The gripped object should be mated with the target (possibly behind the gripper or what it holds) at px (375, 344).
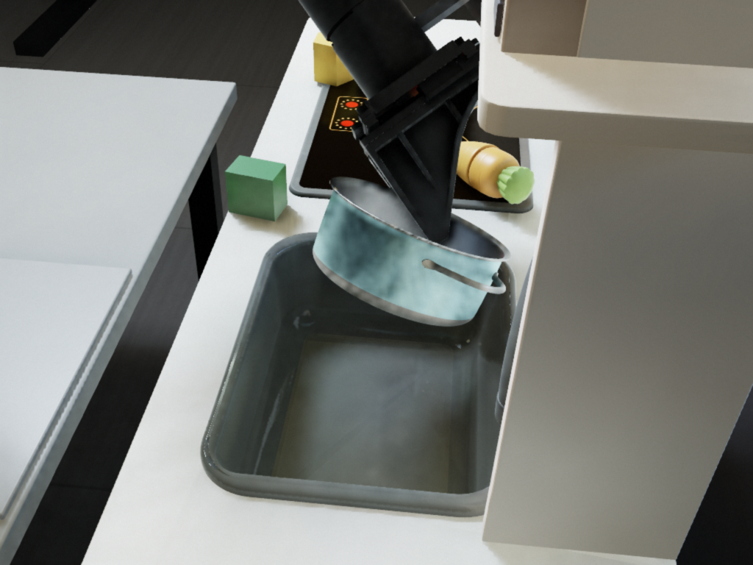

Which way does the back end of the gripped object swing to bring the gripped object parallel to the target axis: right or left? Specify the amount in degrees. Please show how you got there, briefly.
Bottom at (389, 291)
50 mm back along its center line: (419, 220)
If it were straight, that would be at (392, 226)
The difference has a component of 28.0 px right
At about 1.63 px/mm, that's 28.0 / 1.63 = 17.2 mm
Its back end leans asin(17.2 / 50) = 20° that way, so its bottom points left
Final answer: Left, 20 degrees
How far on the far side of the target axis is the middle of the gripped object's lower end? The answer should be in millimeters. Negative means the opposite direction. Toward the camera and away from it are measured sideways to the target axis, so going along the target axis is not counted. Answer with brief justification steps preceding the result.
Bottom at (389, 291), target at (375, 344)
Gap along the axis ≈ 23.5 mm
Pushed straight in, it lands at (388, 319)
Its miss has a component of 24.6 px away from the camera
Scale that way ≈ 1.03 px/mm
Offset = 24.6 / 1.03 = 23.9 mm
Final answer: 23.9
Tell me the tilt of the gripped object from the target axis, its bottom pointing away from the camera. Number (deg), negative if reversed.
-22
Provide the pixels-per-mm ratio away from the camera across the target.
1.1
